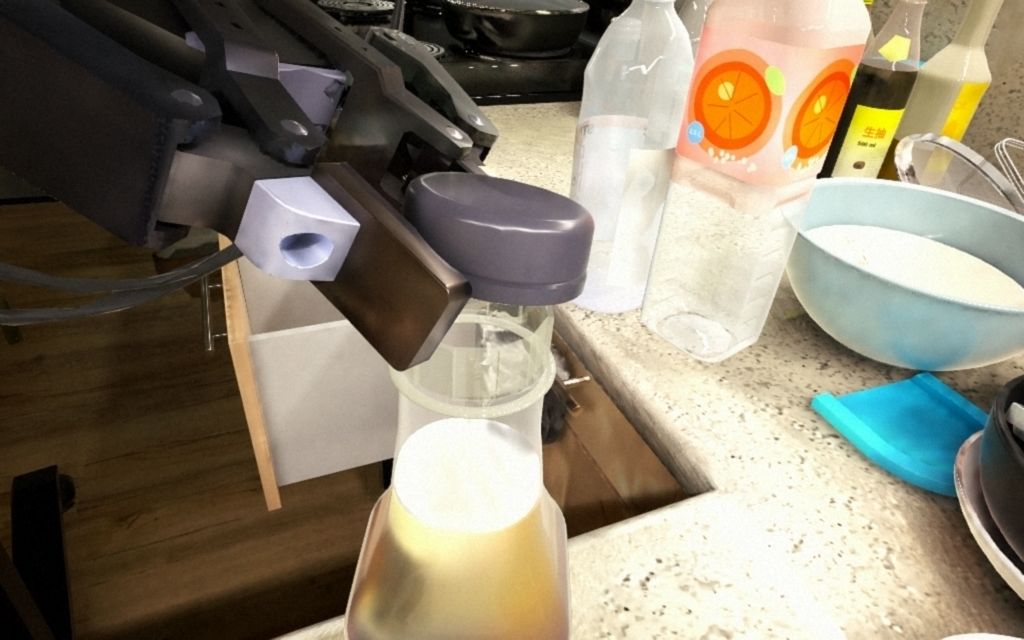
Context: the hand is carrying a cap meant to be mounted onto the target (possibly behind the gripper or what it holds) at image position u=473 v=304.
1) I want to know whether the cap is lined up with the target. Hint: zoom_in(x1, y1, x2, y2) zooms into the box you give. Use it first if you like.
zoom_in(250, 90, 600, 440)
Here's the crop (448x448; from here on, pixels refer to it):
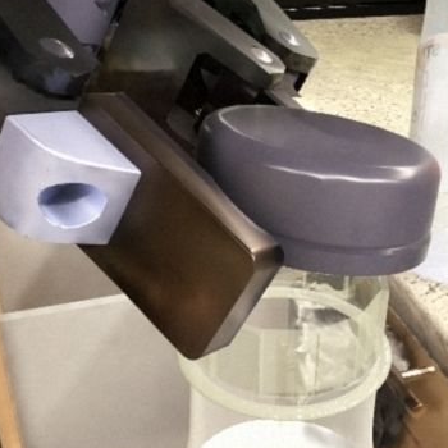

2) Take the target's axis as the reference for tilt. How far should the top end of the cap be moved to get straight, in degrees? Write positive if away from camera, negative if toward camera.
-10°

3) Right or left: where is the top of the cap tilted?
right

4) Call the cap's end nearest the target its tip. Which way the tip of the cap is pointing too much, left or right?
It points too much to the left.

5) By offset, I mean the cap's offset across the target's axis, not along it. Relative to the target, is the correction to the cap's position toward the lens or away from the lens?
Toward the lens

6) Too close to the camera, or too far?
Too far.

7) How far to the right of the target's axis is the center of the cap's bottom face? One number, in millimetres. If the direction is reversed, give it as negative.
3

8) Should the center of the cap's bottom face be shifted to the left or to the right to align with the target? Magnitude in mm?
3 mm left
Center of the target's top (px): (286, 274)
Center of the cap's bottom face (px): (307, 227)
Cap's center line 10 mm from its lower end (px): (318, 169)
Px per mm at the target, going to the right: 5.9
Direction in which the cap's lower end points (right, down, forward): [-0.19, 0.90, 0.39]
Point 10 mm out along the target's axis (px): (288, 223)
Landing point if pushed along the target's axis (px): (305, 268)
